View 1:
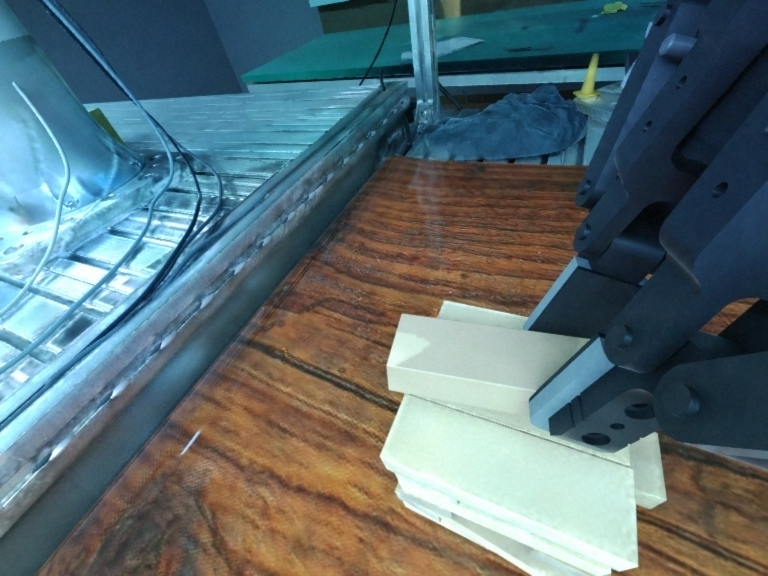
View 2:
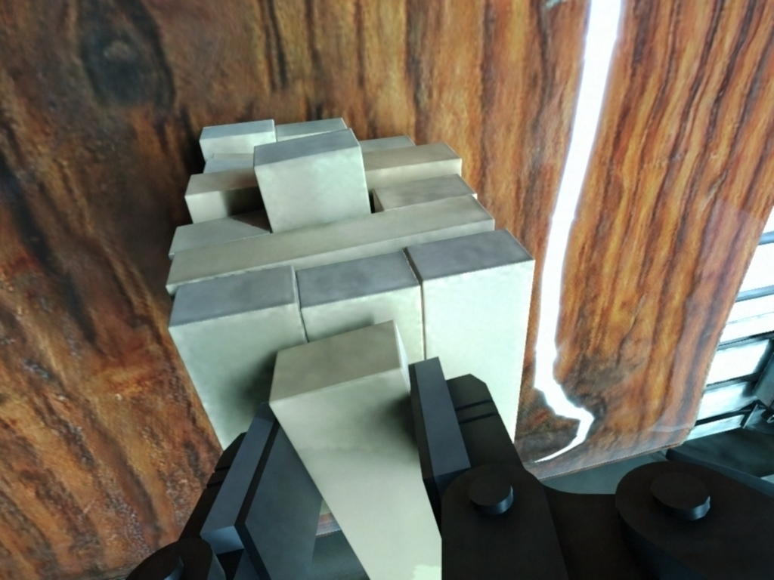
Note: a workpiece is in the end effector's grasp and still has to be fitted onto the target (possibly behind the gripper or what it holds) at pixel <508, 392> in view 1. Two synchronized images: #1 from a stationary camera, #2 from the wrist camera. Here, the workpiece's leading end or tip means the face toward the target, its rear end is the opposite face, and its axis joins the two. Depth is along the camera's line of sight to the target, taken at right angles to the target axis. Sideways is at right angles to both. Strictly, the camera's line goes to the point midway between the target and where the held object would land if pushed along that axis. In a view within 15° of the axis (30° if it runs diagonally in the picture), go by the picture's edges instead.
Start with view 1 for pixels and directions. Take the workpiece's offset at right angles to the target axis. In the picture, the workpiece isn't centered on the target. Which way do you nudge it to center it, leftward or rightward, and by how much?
Rightward, 4.6 mm

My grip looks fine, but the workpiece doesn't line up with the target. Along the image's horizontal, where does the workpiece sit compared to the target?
To the left of it.

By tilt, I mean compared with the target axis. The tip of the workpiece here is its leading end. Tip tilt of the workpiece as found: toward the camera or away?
As found, the tip is tilted 7° toward the camera.

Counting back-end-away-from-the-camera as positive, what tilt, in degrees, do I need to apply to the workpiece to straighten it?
-7 degrees

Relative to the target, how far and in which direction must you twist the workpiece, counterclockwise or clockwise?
Twist it 10° clockwise.

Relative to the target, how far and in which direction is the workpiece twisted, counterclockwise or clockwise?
It's twisted 10° counterclockwise.

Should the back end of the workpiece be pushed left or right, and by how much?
Left, 4°
